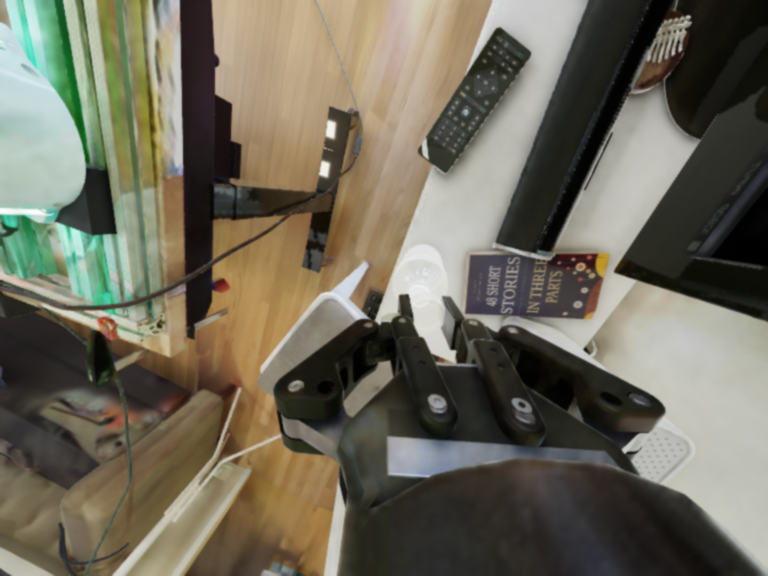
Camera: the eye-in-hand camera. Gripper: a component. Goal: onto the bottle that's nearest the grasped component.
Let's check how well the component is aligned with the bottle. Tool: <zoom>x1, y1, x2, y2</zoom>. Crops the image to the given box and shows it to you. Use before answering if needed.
<zoom>380, 240, 490, 350</zoom>
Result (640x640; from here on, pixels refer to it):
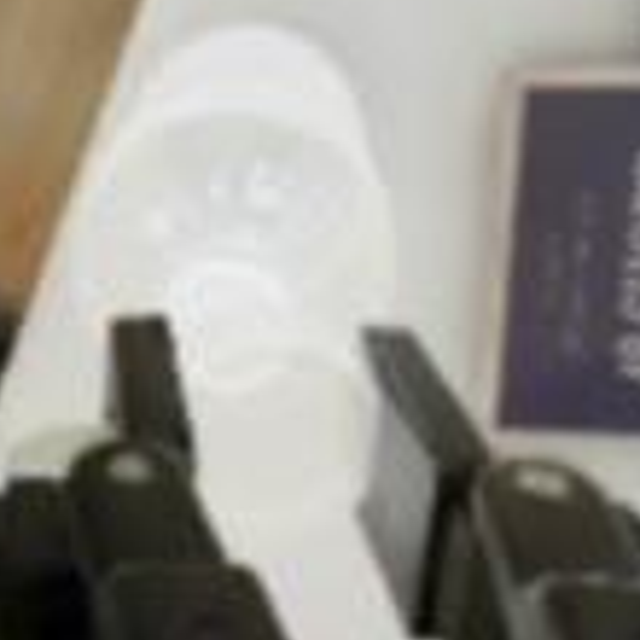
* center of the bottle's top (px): [226, 333]
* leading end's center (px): [256, 410]
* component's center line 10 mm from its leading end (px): [269, 442]
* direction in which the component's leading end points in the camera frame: [0.01, -0.29, 0.96]
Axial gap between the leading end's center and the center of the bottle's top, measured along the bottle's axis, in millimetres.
Unclear from this far: about 33 to 57 mm. A closer look would help.
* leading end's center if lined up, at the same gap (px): [213, 473]
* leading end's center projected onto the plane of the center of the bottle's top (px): [258, 282]
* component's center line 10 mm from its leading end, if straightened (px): [255, 443]
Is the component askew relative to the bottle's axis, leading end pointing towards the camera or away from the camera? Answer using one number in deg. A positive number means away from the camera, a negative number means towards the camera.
0.9
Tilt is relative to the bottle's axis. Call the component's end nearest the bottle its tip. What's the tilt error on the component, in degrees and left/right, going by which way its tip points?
9.6° left
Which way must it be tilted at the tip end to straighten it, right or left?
right
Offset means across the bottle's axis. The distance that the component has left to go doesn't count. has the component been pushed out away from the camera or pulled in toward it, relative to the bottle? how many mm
pulled in toward the camera, 9.2 mm
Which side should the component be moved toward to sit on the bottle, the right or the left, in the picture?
left
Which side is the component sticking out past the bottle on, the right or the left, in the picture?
right
